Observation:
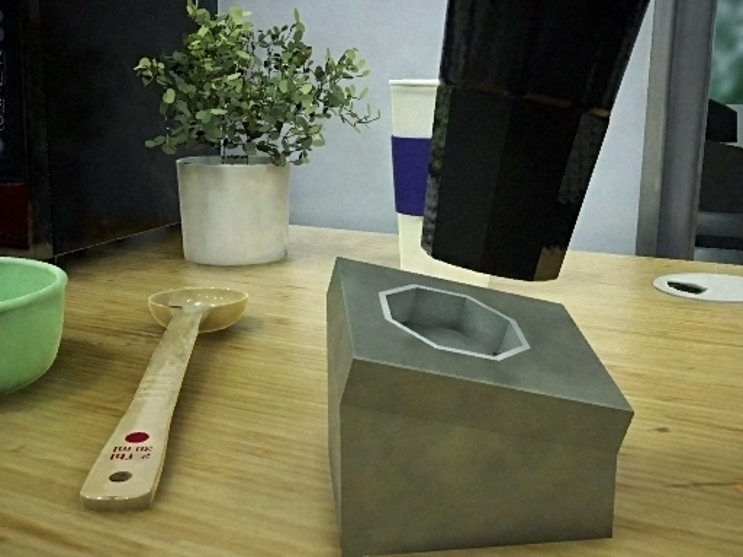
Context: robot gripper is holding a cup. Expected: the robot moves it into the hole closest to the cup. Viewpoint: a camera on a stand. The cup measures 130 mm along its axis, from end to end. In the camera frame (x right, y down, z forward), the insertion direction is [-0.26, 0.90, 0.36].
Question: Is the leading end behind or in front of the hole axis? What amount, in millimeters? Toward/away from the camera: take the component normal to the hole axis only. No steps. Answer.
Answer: Behind, 2.0 mm

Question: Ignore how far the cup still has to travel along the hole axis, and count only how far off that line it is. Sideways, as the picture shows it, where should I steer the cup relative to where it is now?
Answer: Further left

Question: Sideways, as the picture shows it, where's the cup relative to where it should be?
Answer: Too far right

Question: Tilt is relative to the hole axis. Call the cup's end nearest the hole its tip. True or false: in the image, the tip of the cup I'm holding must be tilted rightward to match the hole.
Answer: False

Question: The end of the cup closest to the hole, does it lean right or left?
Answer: It leans right.

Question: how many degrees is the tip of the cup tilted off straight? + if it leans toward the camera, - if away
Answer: +10.4°

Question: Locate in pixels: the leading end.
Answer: (487, 265)

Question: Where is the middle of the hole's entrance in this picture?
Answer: (453, 319)

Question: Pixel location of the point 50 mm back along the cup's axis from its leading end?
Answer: (516, 137)

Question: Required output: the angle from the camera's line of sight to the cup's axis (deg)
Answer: 82.1°

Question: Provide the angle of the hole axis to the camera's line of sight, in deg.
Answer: 68.0°

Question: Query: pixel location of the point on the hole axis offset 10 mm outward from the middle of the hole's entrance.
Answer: (460, 297)

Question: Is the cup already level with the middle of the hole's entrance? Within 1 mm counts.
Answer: No

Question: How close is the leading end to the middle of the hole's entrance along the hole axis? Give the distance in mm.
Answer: 25.5 mm

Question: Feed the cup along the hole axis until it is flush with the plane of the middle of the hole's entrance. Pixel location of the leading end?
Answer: (467, 322)
